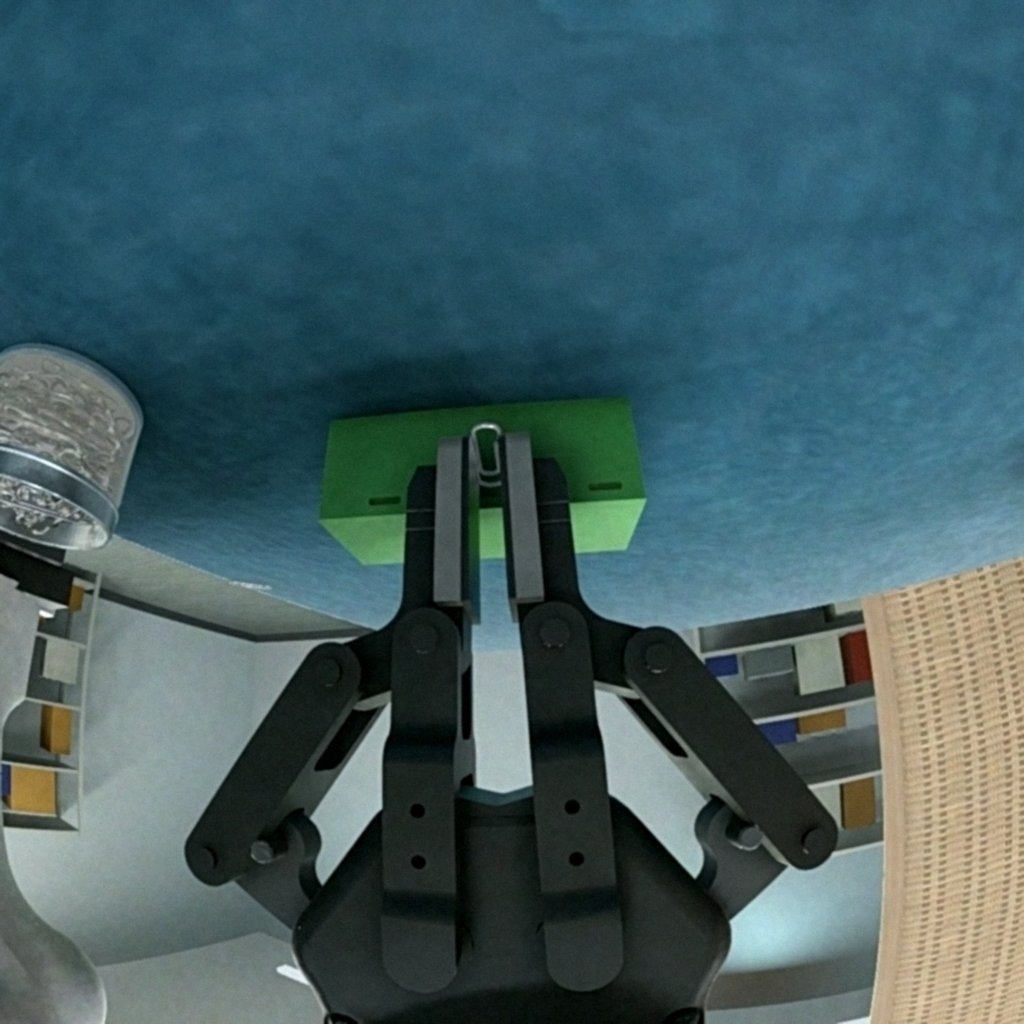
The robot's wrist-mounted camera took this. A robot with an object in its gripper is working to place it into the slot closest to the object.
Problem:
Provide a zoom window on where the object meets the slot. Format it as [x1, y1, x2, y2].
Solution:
[450, 410, 550, 510]
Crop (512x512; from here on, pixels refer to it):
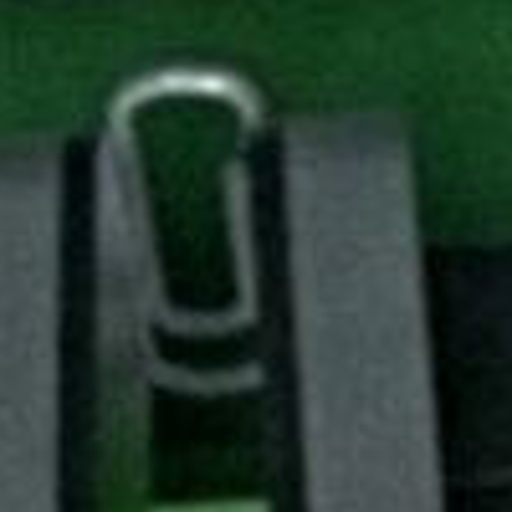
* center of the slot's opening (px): [221, 427]
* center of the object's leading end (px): [217, 386]
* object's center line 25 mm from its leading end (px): [173, 122]
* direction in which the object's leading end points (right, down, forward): [0.04, 0.40, 0.92]

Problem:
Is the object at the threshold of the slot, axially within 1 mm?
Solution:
yes
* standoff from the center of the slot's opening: 0.2 mm
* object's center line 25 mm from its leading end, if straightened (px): [160, 123]
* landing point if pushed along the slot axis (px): [218, 387]

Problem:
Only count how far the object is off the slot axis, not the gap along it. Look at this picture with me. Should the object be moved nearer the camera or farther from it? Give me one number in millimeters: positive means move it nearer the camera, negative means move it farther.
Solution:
+2.2 mm

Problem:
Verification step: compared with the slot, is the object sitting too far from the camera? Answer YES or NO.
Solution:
YES

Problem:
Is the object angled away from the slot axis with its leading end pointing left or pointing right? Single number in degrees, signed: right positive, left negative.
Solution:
-1
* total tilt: 1°
